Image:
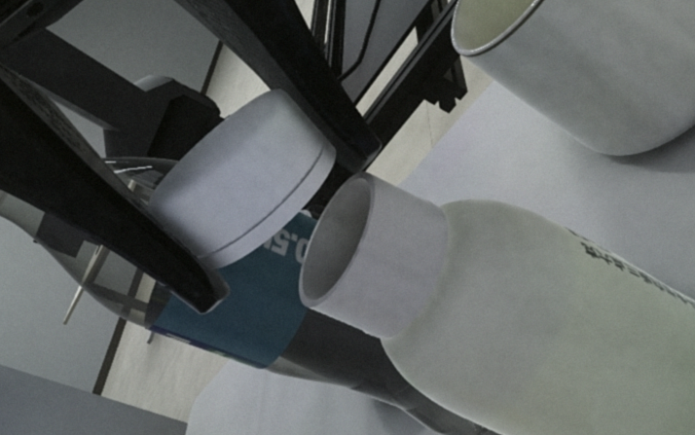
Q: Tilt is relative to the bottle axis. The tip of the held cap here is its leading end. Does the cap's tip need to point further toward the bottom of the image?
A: No
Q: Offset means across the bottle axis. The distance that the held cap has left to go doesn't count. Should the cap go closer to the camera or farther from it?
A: Closer
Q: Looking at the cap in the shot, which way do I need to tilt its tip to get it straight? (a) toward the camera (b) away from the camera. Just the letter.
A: a
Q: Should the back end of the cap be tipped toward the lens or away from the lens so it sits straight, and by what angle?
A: Away from the lens, 4°
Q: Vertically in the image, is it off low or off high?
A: High
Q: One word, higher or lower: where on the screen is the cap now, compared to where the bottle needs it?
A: higher
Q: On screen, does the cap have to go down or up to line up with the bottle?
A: Down
